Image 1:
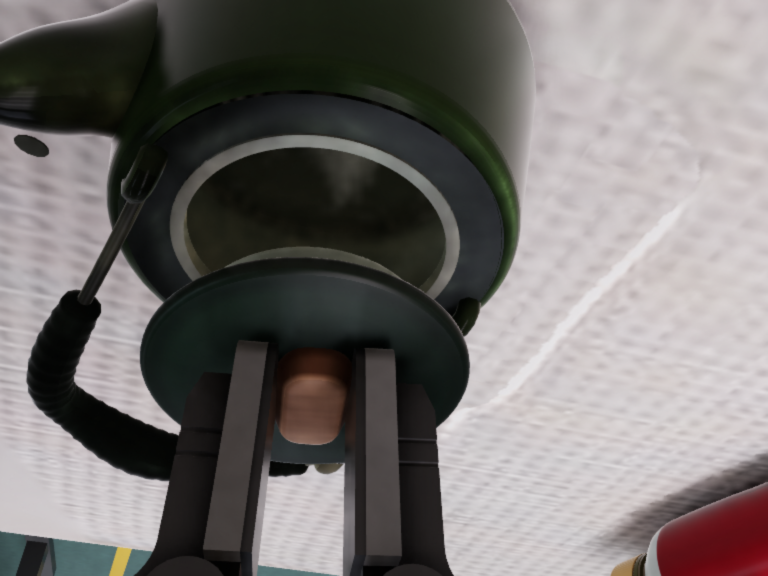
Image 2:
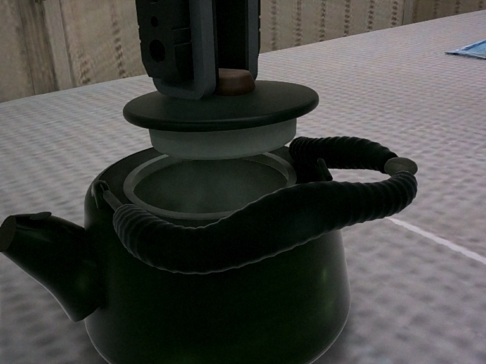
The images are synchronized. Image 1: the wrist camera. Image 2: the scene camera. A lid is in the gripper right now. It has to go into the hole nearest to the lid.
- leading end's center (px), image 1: [310, 328]
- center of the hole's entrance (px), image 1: [315, 250]
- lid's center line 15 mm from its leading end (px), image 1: [306, 390]
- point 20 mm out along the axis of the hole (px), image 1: [307, 328]
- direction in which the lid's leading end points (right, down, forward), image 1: [-0.02, -0.73, 0.68]
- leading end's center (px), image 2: [224, 137]
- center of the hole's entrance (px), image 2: [210, 175]
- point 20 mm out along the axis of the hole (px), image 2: [206, 120]
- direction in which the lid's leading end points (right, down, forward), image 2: [0.06, 0.93, 0.36]
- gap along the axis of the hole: 15.1 mm
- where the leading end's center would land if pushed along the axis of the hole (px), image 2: [226, 179]
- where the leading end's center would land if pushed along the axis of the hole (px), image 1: [316, 272]
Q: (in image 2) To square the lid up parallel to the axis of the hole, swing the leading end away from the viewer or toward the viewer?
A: away
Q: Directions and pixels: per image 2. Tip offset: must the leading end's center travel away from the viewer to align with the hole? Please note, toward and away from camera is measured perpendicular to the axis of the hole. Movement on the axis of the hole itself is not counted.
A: yes
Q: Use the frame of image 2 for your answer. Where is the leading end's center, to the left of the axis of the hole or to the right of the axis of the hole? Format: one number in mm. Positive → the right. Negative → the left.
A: 5.4
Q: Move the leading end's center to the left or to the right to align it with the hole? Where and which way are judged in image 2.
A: left
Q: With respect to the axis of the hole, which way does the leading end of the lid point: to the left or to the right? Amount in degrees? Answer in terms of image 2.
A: 1.2° right
